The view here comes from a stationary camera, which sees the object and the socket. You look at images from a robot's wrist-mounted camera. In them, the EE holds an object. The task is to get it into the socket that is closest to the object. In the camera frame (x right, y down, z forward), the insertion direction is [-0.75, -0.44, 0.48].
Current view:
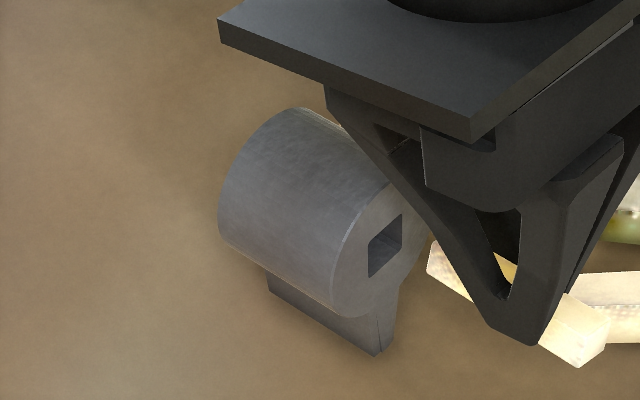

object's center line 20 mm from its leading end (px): [503, 289]
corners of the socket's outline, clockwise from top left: [367, 242], [402, 212], [401, 249], [368, 279]
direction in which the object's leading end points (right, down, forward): [-0.75, -0.46, 0.47]
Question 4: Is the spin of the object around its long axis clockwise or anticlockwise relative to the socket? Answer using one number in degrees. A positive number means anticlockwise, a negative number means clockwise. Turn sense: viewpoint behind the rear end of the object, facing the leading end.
-13
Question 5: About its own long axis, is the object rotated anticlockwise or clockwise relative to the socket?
clockwise
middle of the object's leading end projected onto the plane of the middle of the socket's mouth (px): [397, 227]
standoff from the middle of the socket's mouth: 13 mm
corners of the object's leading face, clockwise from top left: [430, 241], [451, 227], [444, 259], [423, 272]
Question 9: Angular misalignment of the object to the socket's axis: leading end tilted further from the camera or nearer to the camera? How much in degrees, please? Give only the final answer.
1° nearer
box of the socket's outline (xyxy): [367, 212, 402, 279]
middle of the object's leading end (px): [437, 250]
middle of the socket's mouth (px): [385, 246]
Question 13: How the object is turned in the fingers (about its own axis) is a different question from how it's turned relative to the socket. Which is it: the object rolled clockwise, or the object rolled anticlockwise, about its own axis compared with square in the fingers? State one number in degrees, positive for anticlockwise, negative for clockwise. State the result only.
-11
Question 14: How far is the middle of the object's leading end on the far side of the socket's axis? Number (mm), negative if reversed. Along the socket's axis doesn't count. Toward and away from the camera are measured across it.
1
